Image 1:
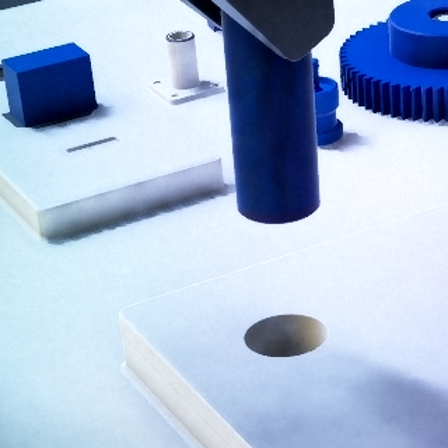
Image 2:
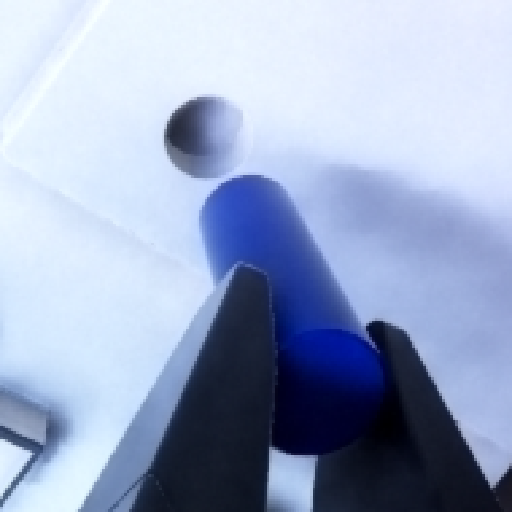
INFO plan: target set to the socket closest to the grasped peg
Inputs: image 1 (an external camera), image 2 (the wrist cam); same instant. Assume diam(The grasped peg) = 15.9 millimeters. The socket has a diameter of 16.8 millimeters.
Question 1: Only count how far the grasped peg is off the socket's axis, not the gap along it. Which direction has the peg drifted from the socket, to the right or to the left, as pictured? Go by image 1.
It has drifted to the right.

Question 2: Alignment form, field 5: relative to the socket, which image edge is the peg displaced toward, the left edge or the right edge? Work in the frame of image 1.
Right edge
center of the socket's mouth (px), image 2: (209, 138)

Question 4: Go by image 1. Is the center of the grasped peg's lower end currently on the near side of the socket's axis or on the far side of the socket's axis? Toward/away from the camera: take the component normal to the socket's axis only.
near side
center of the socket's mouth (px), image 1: (286, 334)
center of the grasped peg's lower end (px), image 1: (279, 206)
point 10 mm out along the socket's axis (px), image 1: (282, 291)
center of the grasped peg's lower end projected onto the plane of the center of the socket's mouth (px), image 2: (224, 156)

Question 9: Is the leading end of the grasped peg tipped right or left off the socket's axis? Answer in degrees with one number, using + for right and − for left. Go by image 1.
-1
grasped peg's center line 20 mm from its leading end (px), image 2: (270, 276)
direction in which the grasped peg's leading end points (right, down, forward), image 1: [0.04, 0.87, 0.48]
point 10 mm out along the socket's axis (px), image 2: (214, 155)
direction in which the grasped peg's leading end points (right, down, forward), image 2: [-0.24, -0.27, 0.93]
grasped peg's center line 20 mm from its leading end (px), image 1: (272, 109)
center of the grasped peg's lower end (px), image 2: (247, 220)
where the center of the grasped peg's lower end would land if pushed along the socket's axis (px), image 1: (291, 346)

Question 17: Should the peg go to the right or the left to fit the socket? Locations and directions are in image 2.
It should go to the left.

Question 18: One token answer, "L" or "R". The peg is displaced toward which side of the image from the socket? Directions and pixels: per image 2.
R

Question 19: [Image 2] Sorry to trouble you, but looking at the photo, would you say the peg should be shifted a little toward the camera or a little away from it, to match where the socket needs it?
toward

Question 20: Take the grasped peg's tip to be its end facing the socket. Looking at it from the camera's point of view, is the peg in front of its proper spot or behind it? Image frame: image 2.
behind
